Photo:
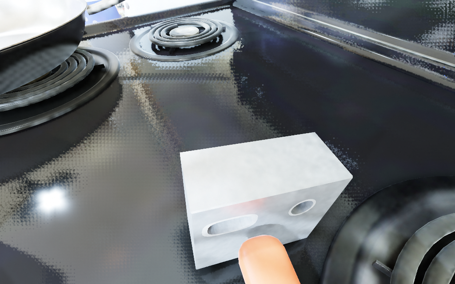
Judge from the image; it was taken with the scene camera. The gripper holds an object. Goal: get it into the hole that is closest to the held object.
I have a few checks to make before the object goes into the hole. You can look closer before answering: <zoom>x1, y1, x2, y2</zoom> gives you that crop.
<zoom>180, 124, 340, 284</zoom>
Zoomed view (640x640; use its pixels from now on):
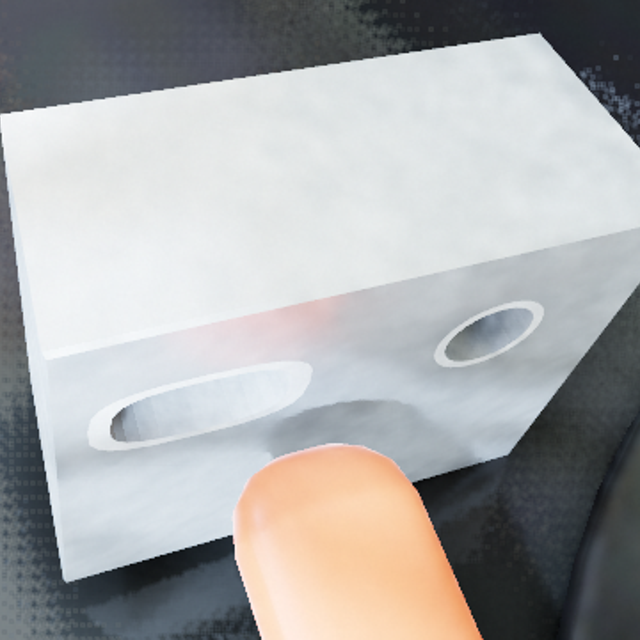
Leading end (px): (302, 459)
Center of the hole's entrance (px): (202, 406)
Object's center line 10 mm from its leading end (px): (346, 575)
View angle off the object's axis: 70°
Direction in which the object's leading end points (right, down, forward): [-0.28, -0.66, 0.70]
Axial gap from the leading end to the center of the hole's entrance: 6.7 mm
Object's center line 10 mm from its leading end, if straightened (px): (346, 576)
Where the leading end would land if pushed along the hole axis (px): (277, 391)
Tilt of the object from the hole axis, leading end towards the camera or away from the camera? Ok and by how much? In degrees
Away, 1°
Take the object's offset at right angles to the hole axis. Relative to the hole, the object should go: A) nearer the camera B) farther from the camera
A
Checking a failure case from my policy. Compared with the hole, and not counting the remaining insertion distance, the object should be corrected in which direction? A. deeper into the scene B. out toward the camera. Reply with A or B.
B
